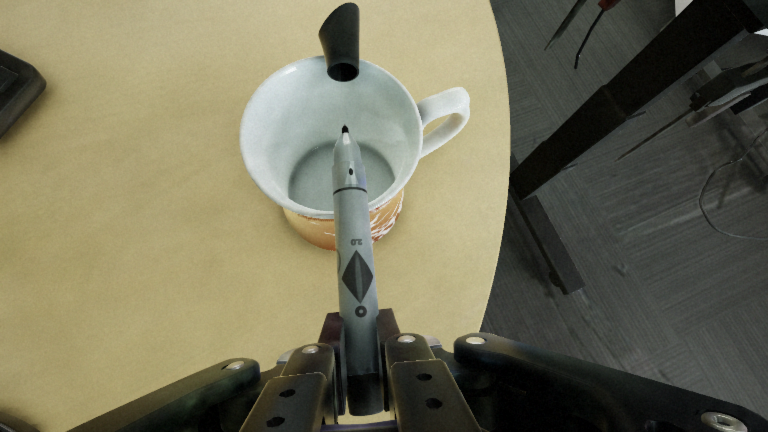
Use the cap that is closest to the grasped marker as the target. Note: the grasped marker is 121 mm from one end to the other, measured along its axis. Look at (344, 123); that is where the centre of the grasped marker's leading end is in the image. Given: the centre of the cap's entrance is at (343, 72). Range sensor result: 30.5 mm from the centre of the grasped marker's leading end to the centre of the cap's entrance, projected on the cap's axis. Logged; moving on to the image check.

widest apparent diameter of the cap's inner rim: 28 px
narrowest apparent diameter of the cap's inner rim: 18 px
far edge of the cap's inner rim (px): (343, 81)
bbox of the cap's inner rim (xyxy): [329, 62, 357, 80]
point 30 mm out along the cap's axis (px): (344, 125)
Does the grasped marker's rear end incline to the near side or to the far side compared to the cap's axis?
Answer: near side
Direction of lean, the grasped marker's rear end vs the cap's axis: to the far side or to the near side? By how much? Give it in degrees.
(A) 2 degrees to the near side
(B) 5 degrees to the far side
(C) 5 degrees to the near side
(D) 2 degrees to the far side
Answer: C
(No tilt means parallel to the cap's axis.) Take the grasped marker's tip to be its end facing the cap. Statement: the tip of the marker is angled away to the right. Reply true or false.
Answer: false
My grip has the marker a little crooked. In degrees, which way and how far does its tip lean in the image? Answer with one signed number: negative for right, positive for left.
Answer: 3°
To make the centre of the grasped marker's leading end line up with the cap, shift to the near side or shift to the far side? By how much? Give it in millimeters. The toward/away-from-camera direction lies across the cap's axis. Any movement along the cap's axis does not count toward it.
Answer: far side, 2.6 mm
